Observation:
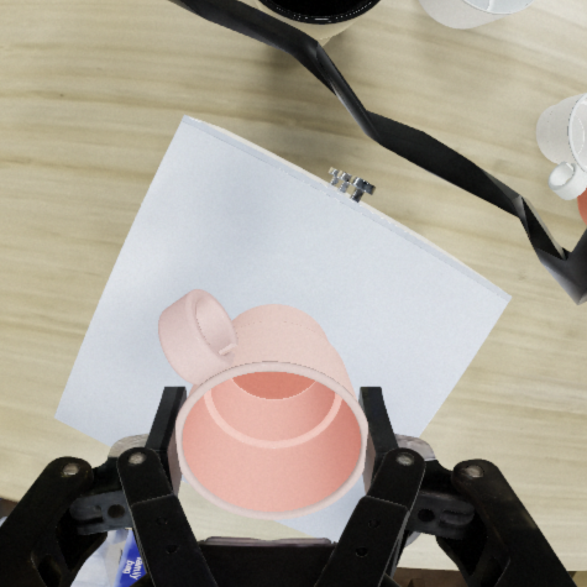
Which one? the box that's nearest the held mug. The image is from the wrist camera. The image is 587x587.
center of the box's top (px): [272, 363]
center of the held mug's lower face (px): [274, 354]
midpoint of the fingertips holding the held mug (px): [272, 402]
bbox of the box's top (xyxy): [53, 113, 513, 545]
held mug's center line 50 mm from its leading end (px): [272, 422]
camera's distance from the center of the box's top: 24.3 cm
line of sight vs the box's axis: 23°
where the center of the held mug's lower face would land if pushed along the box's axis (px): [274, 340]
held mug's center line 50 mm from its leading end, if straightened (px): [272, 410]

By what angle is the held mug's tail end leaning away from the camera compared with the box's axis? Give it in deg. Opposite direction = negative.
5

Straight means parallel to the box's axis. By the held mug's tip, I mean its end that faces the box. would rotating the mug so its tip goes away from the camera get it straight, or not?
yes

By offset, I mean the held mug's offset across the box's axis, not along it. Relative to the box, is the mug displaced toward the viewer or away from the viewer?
Toward the viewer
